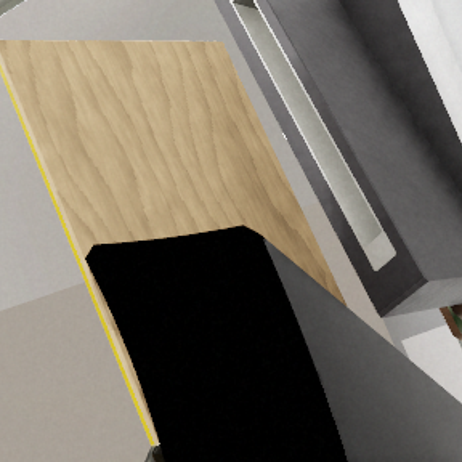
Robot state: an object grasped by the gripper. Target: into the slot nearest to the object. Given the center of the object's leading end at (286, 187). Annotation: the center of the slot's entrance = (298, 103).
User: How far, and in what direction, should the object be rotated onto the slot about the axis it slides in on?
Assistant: 11 degrees counterclockwise

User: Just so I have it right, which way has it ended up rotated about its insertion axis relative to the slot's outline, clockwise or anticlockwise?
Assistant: Clockwise

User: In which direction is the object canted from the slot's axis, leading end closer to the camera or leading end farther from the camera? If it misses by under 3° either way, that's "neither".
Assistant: farther

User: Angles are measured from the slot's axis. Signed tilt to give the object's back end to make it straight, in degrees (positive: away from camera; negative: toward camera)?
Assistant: +4°

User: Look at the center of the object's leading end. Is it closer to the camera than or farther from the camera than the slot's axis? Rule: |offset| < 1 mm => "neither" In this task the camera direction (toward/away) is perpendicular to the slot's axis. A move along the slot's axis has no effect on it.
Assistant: closer

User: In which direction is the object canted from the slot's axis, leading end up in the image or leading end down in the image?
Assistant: up

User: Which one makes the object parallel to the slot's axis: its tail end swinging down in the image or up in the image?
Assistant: up

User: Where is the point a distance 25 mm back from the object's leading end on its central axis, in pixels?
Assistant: (193, 207)

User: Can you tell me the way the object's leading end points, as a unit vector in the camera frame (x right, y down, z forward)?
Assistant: [0.69, -0.20, 0.70]

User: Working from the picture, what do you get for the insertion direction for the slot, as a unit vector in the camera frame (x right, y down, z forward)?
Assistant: [0.73, -0.02, 0.69]

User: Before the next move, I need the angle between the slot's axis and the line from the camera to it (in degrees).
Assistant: 47

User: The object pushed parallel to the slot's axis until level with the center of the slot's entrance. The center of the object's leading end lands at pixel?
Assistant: (314, 188)

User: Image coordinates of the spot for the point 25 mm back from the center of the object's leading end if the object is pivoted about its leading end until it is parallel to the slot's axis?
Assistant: (188, 184)
